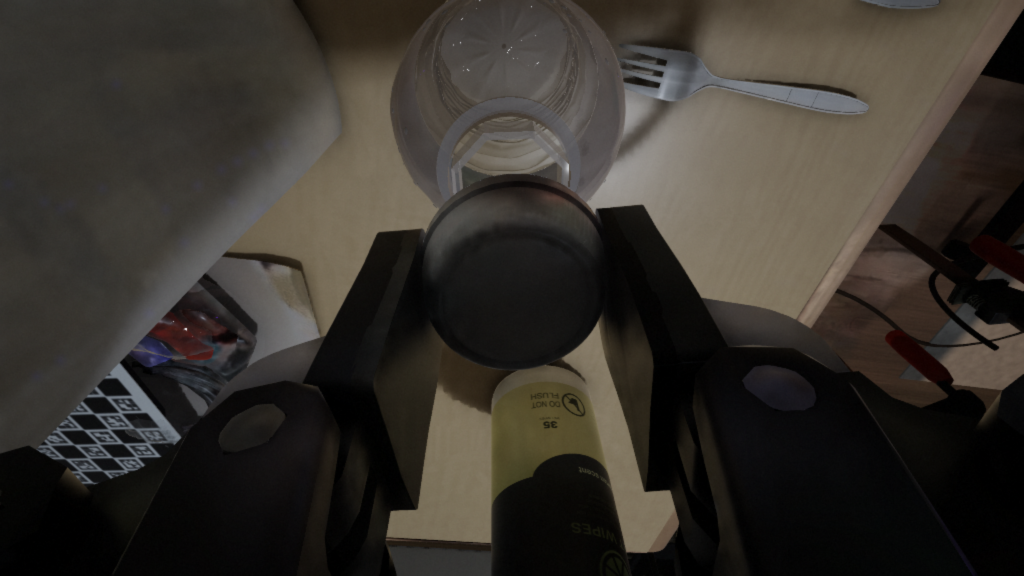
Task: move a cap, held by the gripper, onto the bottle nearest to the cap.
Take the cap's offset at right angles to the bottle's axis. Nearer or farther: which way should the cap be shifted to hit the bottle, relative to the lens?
Nearer
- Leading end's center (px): (513, 264)
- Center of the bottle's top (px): (510, 189)
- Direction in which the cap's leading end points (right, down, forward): [-0.04, -0.54, 0.84]
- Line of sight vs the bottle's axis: 23°
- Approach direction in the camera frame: [-0.03, -0.57, 0.82]
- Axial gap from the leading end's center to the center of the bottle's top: 24.4 mm
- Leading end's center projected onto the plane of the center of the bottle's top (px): (509, 200)
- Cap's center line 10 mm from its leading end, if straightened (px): (515, 300)
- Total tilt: 2°
